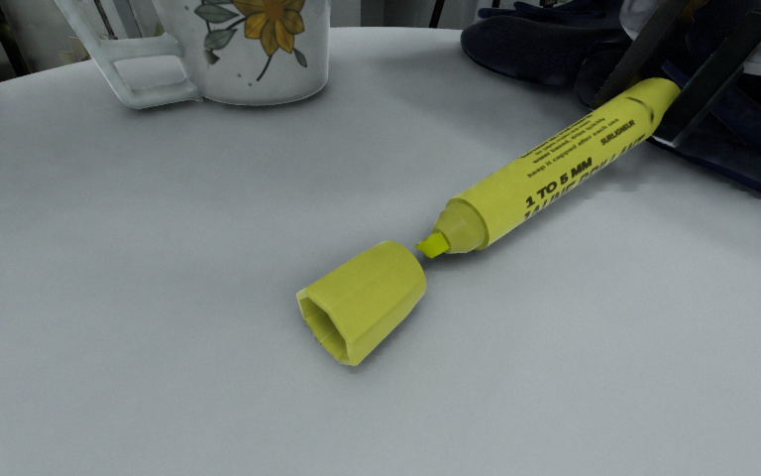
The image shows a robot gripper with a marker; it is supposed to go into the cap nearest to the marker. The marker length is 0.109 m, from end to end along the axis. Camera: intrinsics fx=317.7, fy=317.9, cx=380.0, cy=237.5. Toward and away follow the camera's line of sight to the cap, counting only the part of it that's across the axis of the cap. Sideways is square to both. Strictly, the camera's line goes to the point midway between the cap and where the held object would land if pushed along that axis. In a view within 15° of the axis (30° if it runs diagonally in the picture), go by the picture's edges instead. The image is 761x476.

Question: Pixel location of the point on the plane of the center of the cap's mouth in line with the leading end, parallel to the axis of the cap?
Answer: [399, 267]

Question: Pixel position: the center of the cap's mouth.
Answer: [400, 269]

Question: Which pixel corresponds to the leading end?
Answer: [419, 252]

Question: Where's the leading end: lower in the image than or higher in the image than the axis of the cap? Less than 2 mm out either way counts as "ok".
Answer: ok

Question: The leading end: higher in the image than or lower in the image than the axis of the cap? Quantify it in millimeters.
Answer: higher, 0.5 mm

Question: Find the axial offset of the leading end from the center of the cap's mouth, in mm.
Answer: 7.2 mm

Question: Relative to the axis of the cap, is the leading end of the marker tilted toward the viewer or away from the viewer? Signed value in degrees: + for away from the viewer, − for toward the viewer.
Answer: 14

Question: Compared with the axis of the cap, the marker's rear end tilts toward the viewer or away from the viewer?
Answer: toward

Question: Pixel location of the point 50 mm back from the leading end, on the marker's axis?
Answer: [546, 170]

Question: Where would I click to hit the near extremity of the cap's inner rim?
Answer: [414, 258]
